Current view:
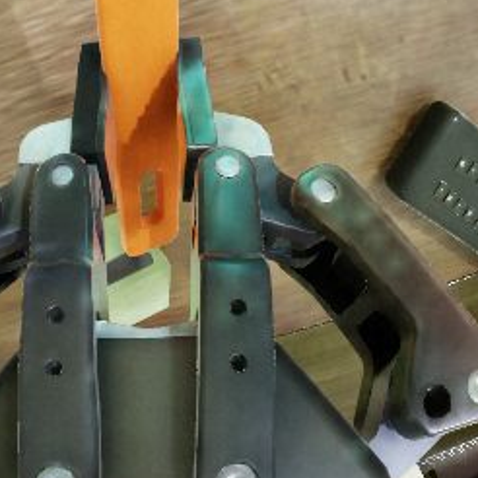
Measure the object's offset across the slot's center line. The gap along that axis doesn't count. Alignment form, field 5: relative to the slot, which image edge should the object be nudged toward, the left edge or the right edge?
Left edge

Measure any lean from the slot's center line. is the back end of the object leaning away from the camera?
yes

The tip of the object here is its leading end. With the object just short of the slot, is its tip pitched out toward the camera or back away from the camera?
Out toward the camera
